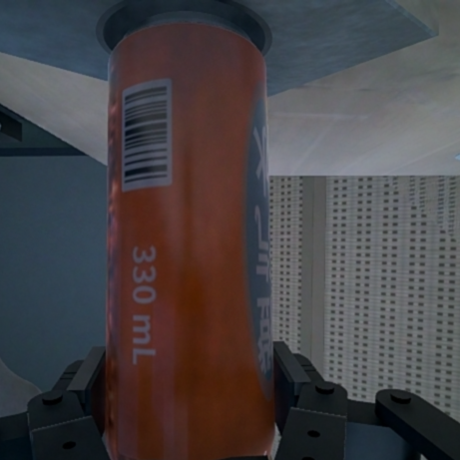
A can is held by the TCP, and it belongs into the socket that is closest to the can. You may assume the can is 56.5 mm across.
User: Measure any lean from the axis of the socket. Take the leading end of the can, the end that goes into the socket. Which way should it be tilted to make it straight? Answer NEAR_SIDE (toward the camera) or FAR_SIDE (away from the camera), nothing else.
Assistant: NEAR_SIDE
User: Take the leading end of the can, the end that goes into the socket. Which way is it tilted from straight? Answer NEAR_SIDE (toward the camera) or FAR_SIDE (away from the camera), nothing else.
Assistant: FAR_SIDE
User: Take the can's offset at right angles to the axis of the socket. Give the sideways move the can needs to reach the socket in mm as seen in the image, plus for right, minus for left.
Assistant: -1.0 mm
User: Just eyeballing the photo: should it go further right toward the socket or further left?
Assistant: It should go further left.
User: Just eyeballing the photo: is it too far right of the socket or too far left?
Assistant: It's too far right.
